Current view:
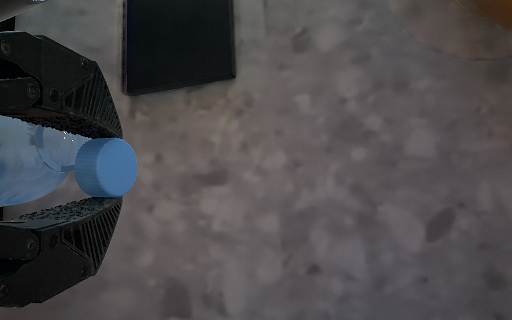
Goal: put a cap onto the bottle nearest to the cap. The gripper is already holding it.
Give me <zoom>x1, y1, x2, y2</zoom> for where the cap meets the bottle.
<zoom>0, 50, 190, 240</zoom>
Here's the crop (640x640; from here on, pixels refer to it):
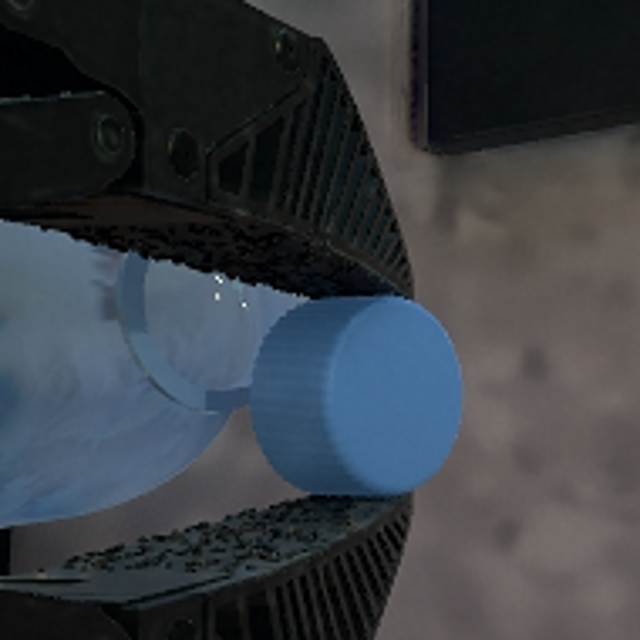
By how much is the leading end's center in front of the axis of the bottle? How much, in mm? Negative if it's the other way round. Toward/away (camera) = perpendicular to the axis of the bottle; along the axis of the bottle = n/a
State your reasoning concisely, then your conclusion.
Leading end at (328, 396), bottle at (266, 300)
Gap along the axis ≈ 5.3 mm
Pushed straight on, it lands at (300, 400)
Its miss has a component of 15.9 px away from the viewer
Scale that way ≈ 4.65 px/mm
Offset = 15.9 / 4.65 = 3.4 mm
Answer: -3.4
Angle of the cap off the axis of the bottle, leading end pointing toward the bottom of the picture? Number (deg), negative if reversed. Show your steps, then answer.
Leading end at (328, 396)
10 mm back along its center line: (380, 396)
If it were straight, that would be at (384, 389)
The difference has a component of 5.5 px toward the bottom of the picture
At about 6.58 px/mm, that's 5.5 / 6.58 = 0.8 mm
Its rear end leans asin(0.8 / 10) = 5° that way, so its leading end points toward the top of the picture
Answer: -5
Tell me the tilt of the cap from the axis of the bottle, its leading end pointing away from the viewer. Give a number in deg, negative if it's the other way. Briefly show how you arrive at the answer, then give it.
If it were straight, the cap would be seen about 51° from end-on
It's seen about 46° from end-on
Its rear end leans 51 - 46 = 5° toward the viewer, so its leading end points away from the viewer
Answer: 5
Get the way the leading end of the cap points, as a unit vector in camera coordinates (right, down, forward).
[-0.94, 0.02, 0.34]
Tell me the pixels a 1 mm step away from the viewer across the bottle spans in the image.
4.8
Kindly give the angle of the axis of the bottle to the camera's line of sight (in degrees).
49°
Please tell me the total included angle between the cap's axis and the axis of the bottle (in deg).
7°
